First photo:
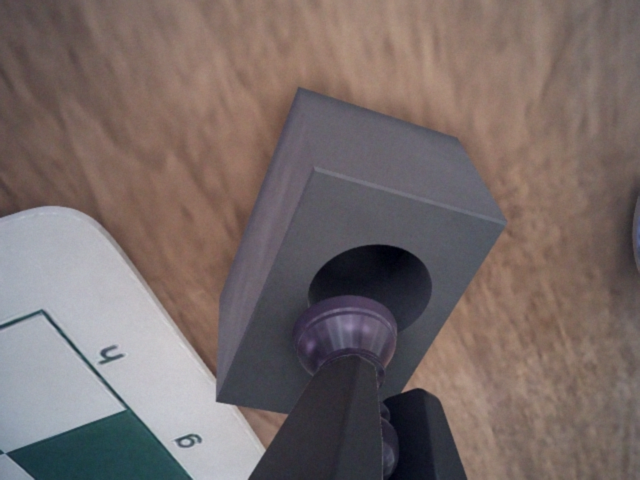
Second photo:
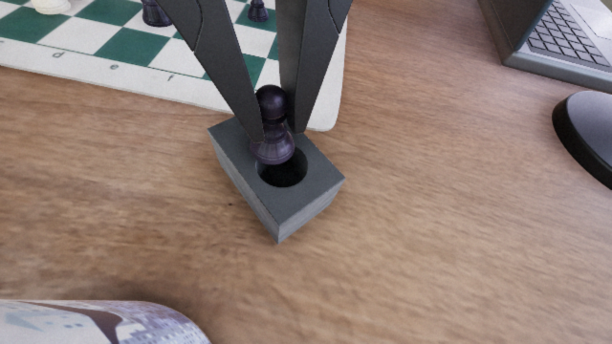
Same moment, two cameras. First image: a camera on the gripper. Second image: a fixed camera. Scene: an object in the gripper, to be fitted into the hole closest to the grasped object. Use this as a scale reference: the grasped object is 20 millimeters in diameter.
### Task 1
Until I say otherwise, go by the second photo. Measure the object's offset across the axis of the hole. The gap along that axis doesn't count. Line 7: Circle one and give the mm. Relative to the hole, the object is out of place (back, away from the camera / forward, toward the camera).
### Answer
Back, away from the camera, 8 mm

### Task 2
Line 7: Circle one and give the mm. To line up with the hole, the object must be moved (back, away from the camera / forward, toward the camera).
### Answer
Forward, toward the camera, 8 mm

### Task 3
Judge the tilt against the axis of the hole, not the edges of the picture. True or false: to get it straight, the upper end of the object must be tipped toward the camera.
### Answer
True

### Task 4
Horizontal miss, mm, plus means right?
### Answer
-5 mm
